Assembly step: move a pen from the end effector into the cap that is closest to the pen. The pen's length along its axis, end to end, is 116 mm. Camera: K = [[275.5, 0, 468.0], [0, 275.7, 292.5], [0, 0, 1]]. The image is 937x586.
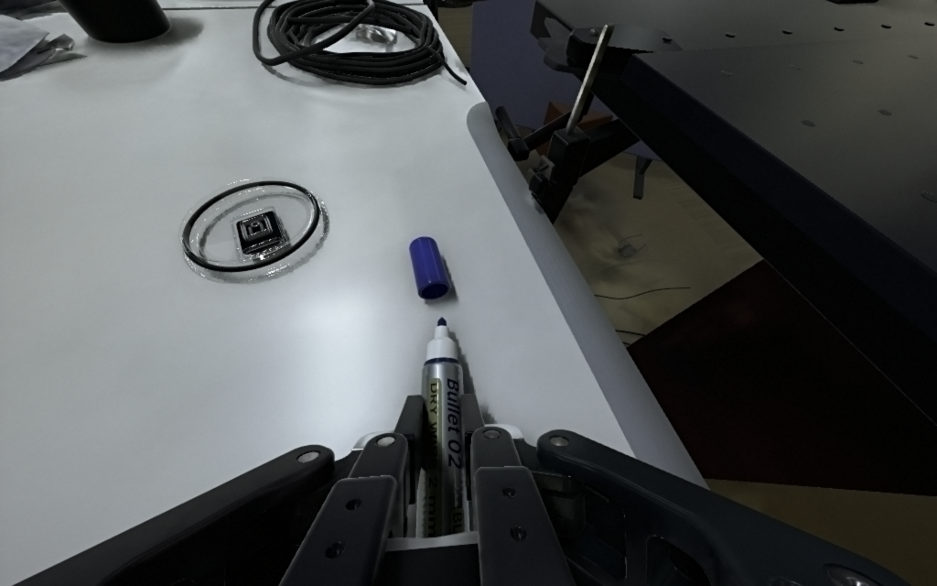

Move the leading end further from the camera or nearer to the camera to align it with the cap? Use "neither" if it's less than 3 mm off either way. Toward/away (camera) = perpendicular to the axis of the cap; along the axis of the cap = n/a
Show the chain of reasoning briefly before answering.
Leading end at (441, 316), cap at (434, 291)
Gap along the axis ≈ 18.2 mm
Pushed straight in, it lands at (434, 287)
Its miss has a component of 3.6 px nearer to the camera
Scale that way ≈ 0.94 px/mm
Offset = 3.6 / 0.94 = 3.8 mm
Answer: further

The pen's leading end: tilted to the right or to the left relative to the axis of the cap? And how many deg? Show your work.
Leading end at (441, 316)
50 mm back along its center line: (442, 420)
If it were straight, that would be at (468, 416)
The difference has a component of 26.3 px to the left
At about 2.34 px/mm, that's 26.3 / 2.34 = 11.2 mm
Its rear end leans asin(11.2 / 50) = 13° that way, so its leading end points to the right
Answer: 13° right

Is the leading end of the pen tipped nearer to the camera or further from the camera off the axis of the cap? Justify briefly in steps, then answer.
If it were straight, the pen would be seen about 64° from end-on
It's seen about 63° from end-on
Its rear end leans 64 - 63 = 1° nearer to the camera, so its leading end points further from the camera
Answer: further
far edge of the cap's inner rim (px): (436, 297)
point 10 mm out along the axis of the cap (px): (438, 306)
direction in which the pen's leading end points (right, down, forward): [-0.06, -0.85, 0.53]
